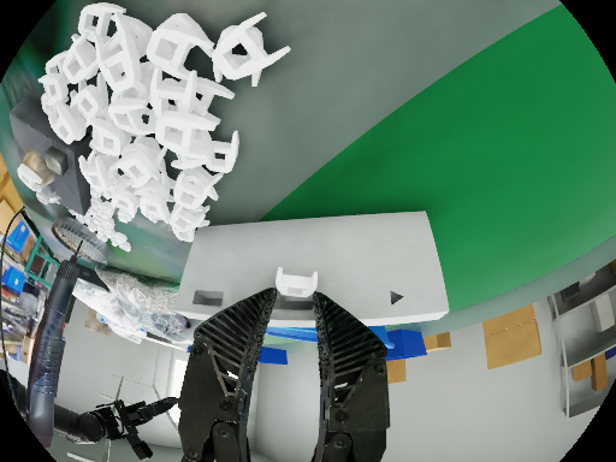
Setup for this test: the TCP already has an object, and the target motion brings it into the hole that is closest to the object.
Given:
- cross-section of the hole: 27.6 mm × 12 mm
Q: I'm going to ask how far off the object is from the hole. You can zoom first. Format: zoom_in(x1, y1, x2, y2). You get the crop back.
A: zoom_in(230, 210, 360, 340)
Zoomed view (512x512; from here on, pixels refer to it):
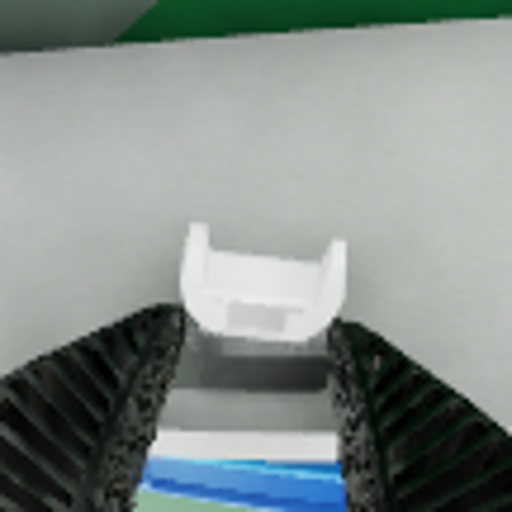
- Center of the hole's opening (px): x=248, y=358
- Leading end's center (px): x=256, y=319
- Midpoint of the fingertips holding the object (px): x=260, y=291
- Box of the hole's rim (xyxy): [167, 324, 330, 392]
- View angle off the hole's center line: 22°
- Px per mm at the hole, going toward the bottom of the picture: 5.5
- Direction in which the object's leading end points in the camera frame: [-0.10, 0.53, 0.84]
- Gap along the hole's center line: 9.2 mm
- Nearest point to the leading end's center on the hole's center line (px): x=235, y=341
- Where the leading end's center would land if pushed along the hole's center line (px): x=268, y=337

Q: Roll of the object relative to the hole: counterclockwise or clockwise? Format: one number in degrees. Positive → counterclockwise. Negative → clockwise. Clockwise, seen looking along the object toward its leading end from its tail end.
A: -2

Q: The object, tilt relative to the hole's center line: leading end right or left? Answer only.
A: Left

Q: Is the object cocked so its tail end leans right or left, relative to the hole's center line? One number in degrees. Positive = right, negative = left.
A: +16

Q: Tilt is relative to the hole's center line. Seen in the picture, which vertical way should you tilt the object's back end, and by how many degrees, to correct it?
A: Up, 3°

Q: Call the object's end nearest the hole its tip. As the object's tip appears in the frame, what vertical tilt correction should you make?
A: Tip tilted down

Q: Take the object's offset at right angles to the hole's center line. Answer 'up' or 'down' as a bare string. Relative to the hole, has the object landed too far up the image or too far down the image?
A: up
